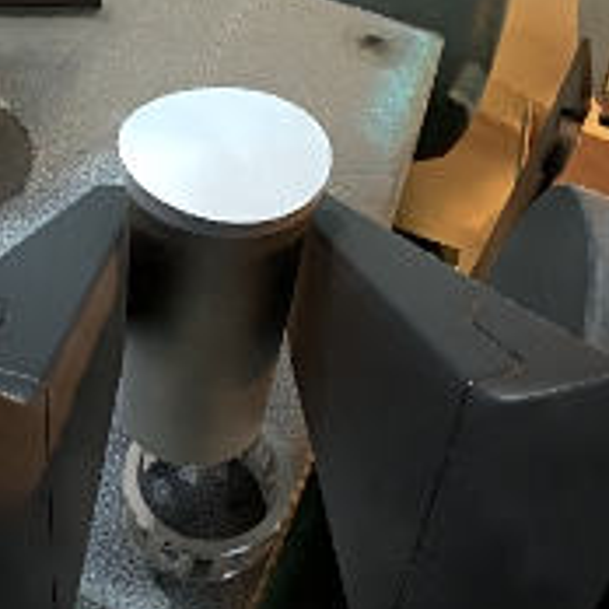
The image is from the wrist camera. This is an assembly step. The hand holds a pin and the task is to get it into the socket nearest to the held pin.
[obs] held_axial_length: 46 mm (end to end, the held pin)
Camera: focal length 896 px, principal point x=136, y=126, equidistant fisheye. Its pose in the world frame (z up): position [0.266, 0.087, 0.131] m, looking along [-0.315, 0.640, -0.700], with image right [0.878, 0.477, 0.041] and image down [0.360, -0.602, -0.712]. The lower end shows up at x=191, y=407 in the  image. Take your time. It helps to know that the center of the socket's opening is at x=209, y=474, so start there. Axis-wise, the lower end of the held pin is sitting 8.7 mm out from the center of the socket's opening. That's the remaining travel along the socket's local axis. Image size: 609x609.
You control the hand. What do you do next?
Swing the pin's upper end 2° to the right and 7° toward the viewer, pivoting on its lower end. Shift the pin 4.5 mm to the right and 5.4 mm toward the viewer. Then guide it straight in.

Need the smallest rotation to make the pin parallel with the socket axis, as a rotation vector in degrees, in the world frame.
[6, 4, 0]

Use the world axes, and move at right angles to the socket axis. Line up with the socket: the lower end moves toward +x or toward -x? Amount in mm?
5.7 mm +x

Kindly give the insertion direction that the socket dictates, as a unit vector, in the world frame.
[0.00, 0.00, -1.00]

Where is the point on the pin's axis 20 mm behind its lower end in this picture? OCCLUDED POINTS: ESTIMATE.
x=204, y=312

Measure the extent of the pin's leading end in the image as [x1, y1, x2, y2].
[119, 351, 264, 468]

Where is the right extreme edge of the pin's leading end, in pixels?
x=263, y=421

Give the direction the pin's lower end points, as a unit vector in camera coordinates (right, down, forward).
[-0.03, 0.79, 0.61]

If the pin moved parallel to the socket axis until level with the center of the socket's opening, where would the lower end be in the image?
x=186, y=434
